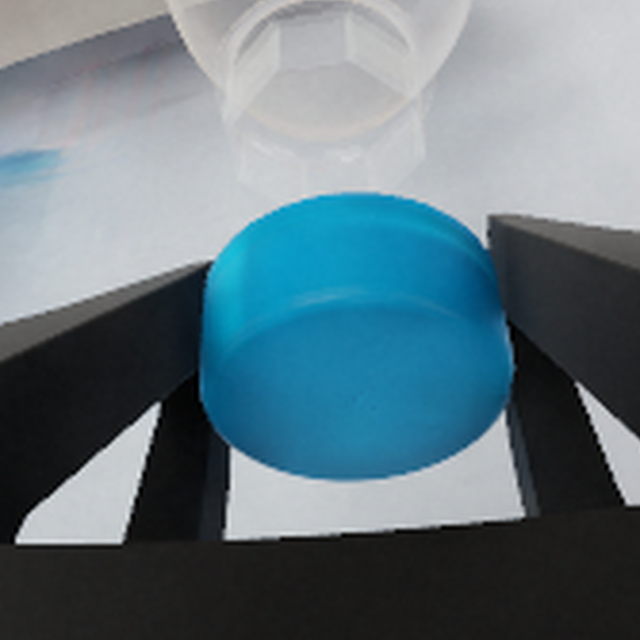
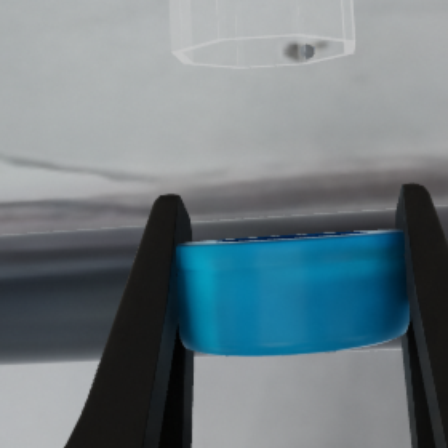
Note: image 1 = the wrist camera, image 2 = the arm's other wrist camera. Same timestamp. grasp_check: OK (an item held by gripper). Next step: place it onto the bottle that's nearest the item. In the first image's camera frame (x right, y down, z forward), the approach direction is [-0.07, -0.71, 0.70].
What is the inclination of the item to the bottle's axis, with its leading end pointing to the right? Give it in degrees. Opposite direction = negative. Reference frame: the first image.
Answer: 0
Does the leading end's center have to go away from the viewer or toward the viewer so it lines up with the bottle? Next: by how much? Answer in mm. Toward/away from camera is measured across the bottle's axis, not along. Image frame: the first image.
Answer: 2.8 mm toward
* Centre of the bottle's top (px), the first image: (326, 138)
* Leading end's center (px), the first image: (351, 302)
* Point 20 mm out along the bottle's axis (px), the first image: (330, 246)
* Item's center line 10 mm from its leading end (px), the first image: (356, 372)
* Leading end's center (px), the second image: (290, 236)
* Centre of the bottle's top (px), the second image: (266, 52)
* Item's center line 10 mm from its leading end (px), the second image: (294, 308)
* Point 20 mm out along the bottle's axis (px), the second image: (273, 193)
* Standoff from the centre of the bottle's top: 26.2 mm
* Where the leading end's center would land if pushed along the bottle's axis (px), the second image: (280, 55)
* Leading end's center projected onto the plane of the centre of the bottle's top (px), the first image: (343, 155)
